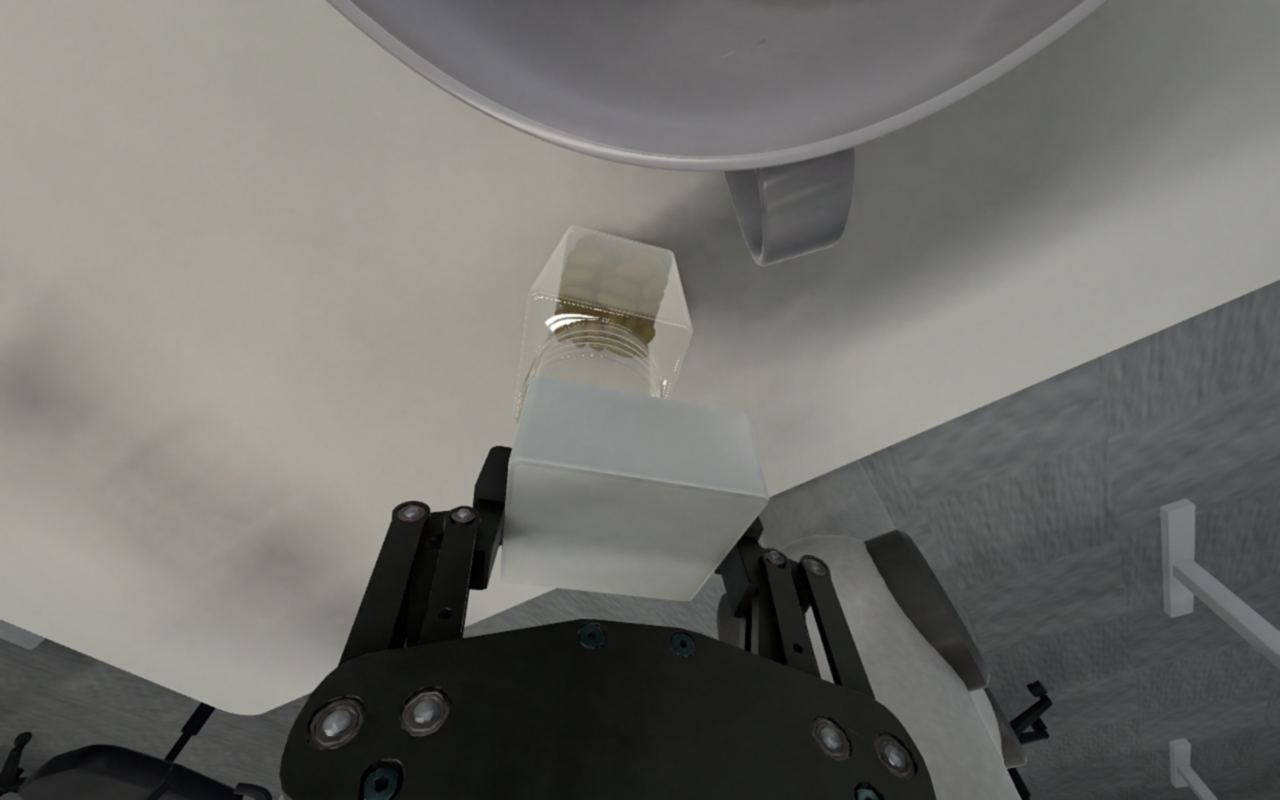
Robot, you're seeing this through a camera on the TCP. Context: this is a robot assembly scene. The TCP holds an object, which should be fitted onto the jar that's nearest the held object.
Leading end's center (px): (621, 464)
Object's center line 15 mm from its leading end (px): (620, 508)
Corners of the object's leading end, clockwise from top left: (530, 373), (753, 414), (684, 527), (515, 504)
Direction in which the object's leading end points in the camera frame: [0.00, -0.69, 0.72]
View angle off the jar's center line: 36°
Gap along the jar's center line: 18.8 mm
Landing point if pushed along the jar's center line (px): (623, 426)
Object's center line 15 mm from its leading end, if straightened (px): (619, 501)

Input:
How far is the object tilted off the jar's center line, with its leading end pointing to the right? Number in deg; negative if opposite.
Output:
-1

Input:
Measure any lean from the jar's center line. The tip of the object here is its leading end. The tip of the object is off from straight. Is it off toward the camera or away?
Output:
toward

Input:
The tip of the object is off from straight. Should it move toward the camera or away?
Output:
away

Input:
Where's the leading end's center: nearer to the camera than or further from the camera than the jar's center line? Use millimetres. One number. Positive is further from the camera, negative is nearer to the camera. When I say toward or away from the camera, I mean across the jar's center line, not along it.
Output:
2.5

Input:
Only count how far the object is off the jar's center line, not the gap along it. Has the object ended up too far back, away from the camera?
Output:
Yes

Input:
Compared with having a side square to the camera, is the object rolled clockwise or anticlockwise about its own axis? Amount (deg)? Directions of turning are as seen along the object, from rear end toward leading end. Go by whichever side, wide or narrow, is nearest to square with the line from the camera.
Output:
11° clockwise
